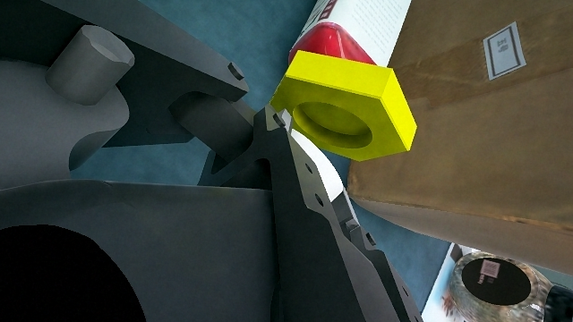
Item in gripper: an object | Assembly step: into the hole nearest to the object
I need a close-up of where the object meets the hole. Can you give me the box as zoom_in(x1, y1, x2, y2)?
zoom_in(270, 60, 450, 240)
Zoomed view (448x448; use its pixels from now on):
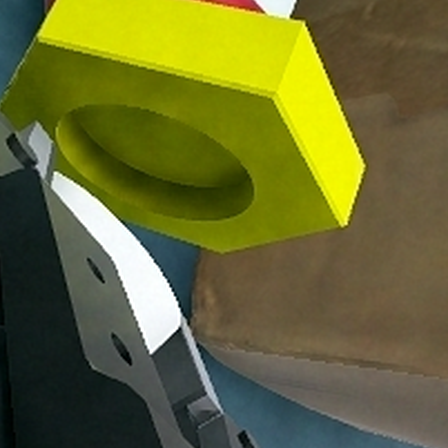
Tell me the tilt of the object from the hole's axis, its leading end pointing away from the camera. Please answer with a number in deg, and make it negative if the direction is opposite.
+1
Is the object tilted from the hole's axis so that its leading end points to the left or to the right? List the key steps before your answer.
Leading end at [100, 251]
10 mm back along its center line: [63, 285]
If it were straight, that would be at [80, 297]
The difference has a component of 20.7 px to the left
At about 5.24 px/mm, that's 20.7 / 5.24 = 4.0 mm
Its tail end leans asin(4.0 / 10) = 24° that way, so its leading end points to the right
Answer: right
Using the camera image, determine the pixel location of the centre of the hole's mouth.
[149, 169]
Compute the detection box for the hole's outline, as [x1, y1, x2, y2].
[56, 104, 254, 220]
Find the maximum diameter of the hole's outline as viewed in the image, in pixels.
210 px
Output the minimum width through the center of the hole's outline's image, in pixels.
95 px
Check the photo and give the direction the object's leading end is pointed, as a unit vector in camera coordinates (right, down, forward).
[0.73, -0.65, 0.20]
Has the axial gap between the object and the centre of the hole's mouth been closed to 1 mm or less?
no
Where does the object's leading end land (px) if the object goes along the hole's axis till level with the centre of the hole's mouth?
[138, 163]
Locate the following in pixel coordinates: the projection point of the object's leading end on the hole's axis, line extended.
[111, 257]
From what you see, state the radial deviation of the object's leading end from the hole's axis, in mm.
2.7 mm
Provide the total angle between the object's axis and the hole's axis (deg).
23 degrees
